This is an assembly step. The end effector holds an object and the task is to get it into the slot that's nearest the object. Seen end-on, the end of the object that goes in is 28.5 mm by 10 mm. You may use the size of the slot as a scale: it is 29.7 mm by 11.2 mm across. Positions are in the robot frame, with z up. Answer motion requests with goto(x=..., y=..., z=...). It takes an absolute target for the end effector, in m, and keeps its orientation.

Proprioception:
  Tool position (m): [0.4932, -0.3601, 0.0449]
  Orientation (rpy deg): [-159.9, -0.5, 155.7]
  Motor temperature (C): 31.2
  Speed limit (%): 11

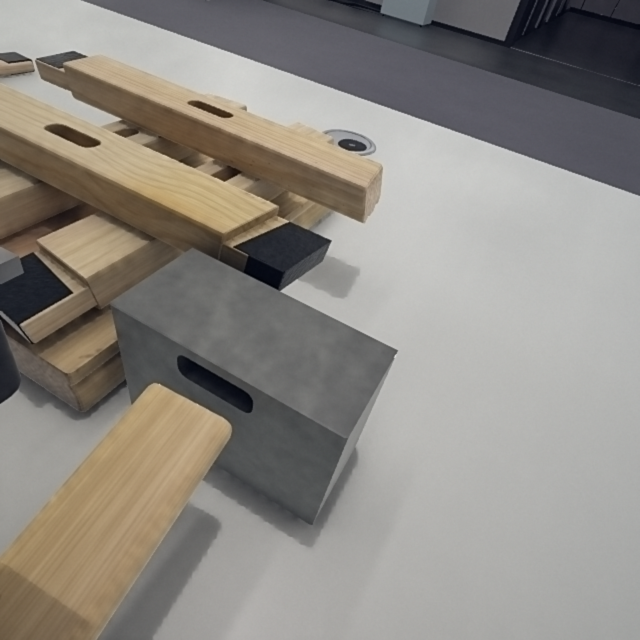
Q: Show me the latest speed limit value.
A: 11%

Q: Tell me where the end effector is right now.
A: [0.4932, -0.3601, 0.0449]
